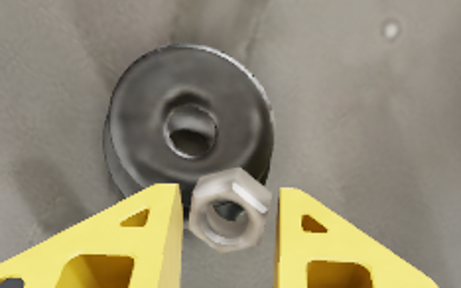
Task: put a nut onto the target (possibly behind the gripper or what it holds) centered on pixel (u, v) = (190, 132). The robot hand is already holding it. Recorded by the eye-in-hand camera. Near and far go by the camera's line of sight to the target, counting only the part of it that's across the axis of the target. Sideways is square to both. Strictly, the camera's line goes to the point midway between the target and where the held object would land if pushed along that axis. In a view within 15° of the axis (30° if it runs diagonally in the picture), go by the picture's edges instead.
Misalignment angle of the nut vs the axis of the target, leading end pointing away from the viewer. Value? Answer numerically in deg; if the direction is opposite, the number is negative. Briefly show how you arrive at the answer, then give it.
If it were straight, the nut would be seen about 25° from end-on
It's seen about 31° from end-on
Its rear end leans 31 - 25 = 6° away from the viewer, so its leading end points toward the viewer
Final answer: -6
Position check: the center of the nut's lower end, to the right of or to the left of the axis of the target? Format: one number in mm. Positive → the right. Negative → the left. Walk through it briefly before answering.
Leading end at (233, 203), target at (190, 132)
Gap along the axis ≈ 31.2 mm
Pushed straight on, it lands at (250, 155)
Its miss has a component of 63.8 px to the right
Scale that way ≈ 3.9 px/mm
Offset = 63.8 / 3.9 = 16.4 mm
Final answer: +16.4
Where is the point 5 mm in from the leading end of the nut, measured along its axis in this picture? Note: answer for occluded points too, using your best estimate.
(228, 215)
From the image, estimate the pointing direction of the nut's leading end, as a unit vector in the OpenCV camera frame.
[0.10, -0.53, 0.84]
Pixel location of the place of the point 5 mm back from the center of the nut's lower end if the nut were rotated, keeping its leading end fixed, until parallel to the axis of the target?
(229, 213)
